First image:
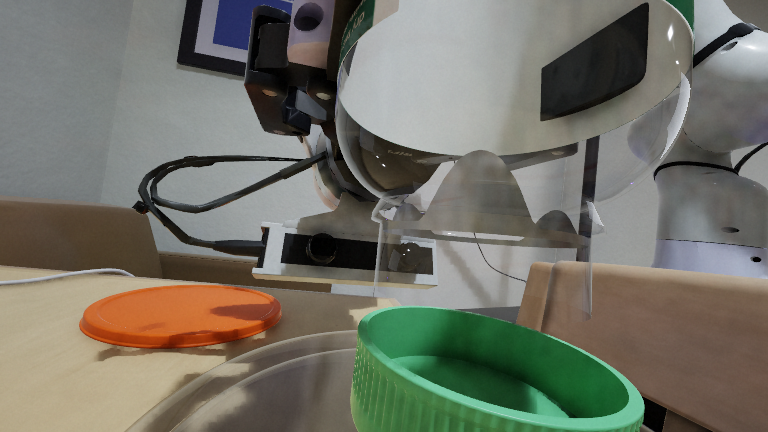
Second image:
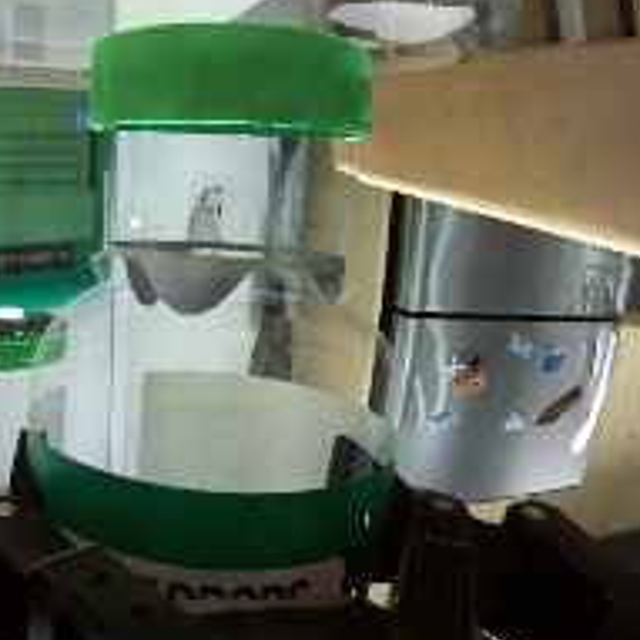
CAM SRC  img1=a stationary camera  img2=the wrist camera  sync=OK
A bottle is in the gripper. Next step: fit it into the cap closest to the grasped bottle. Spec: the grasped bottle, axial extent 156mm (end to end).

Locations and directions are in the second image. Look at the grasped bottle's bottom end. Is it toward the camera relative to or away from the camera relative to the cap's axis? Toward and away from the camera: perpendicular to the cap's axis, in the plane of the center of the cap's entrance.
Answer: Toward
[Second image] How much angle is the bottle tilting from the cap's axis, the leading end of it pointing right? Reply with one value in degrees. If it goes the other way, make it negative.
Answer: 0
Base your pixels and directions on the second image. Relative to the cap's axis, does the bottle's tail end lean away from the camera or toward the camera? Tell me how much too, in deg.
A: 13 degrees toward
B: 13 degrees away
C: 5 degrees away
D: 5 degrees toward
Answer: D
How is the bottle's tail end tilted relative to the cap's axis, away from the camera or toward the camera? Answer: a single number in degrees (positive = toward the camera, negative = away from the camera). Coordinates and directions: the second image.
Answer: 5
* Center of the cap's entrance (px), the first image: (479, 344)
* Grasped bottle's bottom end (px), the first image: (471, 295)
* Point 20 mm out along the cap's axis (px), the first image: (489, 261)
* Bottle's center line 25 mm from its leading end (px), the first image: (477, 200)
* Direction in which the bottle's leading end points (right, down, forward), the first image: [-0.10, 0.99, -0.10]
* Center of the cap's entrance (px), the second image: (229, 128)
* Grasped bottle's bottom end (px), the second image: (229, 177)
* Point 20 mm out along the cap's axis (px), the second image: (226, 221)
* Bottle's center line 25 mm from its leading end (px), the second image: (223, 298)
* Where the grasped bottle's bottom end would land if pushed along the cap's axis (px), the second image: (230, 127)
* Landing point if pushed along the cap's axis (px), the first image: (466, 336)
